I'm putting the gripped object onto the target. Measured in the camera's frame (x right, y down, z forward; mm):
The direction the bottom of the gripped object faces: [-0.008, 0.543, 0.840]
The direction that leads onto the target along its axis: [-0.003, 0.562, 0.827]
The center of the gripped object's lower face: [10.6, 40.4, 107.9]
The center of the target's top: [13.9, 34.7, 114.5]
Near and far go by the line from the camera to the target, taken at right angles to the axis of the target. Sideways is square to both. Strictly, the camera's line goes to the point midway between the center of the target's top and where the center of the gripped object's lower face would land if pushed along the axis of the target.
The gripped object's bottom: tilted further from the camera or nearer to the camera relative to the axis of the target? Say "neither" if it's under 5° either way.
neither
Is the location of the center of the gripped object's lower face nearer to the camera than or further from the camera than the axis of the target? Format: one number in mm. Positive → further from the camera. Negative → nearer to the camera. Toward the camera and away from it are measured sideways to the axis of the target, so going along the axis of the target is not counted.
-9.1
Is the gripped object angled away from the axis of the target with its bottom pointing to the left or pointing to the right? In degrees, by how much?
left, 1°
